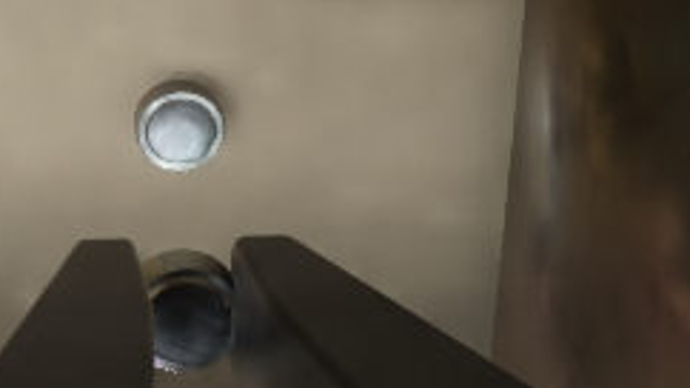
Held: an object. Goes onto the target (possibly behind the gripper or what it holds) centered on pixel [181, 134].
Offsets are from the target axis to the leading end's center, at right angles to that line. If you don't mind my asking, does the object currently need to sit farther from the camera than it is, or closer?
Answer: farther
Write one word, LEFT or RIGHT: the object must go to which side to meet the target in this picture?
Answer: RIGHT
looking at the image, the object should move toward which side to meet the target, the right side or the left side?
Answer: the right side
